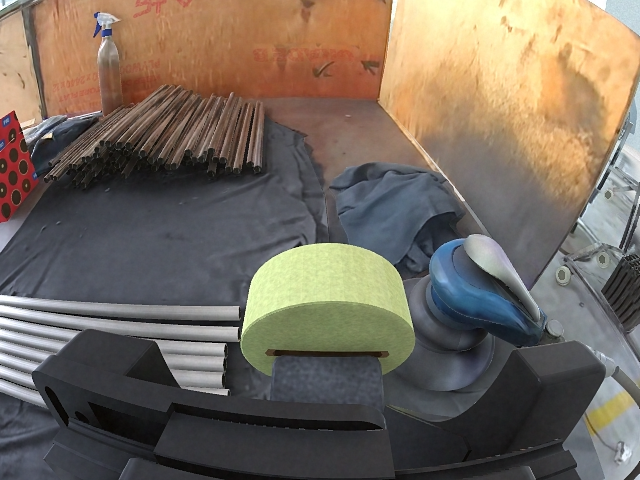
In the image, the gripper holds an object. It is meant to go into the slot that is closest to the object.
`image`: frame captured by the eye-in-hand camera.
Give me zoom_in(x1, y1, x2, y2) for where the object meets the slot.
zoom_in(230, 230, 460, 460)
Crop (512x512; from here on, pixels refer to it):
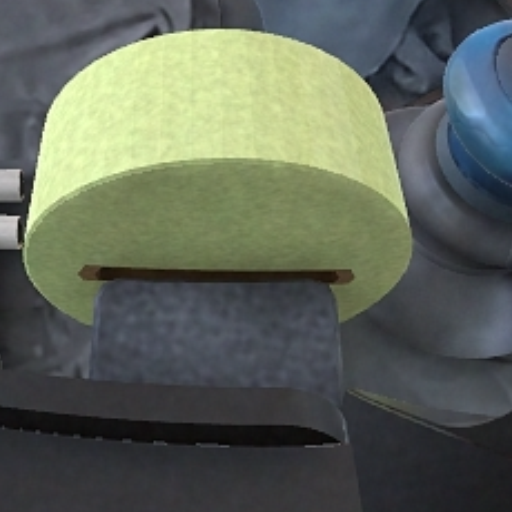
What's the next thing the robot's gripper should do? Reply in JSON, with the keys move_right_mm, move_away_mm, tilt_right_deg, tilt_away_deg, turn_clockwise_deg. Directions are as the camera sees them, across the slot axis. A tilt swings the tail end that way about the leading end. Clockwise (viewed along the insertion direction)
{"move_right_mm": 0.7, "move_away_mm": 0.0, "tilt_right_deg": 1, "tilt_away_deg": -7, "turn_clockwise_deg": 3}
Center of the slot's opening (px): [218, 277]
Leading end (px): [216, 279]
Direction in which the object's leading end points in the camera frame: [0.00, -0.74, 0.67]
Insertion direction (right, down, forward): [-0.01, -0.66, 0.75]
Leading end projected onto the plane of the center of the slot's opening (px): [216, 277]
